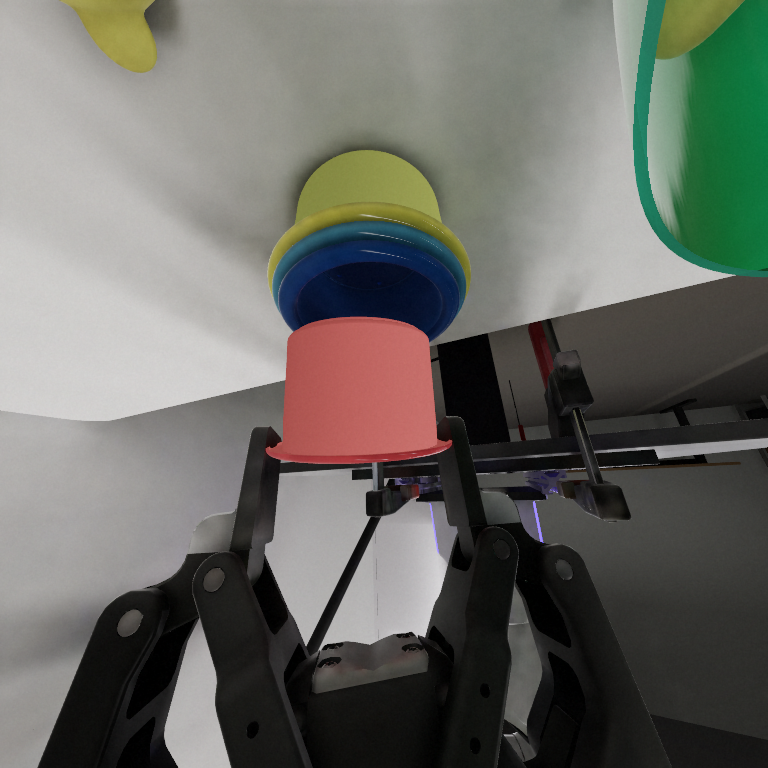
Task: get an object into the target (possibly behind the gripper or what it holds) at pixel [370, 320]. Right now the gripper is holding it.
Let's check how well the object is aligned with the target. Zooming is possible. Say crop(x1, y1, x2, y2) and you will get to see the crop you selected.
crop(200, 180, 490, 470)
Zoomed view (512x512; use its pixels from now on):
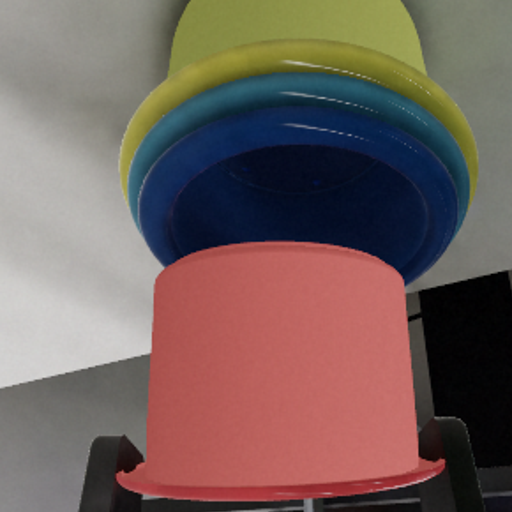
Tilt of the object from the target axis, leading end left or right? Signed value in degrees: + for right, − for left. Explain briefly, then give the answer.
Leading end at [282, 280]
30 mm back along its center line: [284, 410]
If it were straight, that would be at [283, 405]
The difference has a component of 0.0 px right
At about 4.6 px/mm, that's 0.0 / 4.6 = 0.0 mm
Its back end leans asin(0.0 / 30) = 0° that way
Final answer: 0
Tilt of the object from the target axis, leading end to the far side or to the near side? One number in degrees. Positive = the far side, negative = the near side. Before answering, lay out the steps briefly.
If it were straight, the object would be seen about 59° from end-on
It's seen about 74° from end-on
Its back end leans 74 - 59 = 15° to the far side, so its leading end points to the near side
Final answer: -15
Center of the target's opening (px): [301, 248]
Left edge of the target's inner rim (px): [169, 248]
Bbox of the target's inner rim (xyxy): [165, 146, 433, 307]
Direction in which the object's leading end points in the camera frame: [-0.03, -0.99, 0.11]
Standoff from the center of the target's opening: 9.1 mm
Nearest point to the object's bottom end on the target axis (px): [302, 280]
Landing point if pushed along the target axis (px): [281, 247]
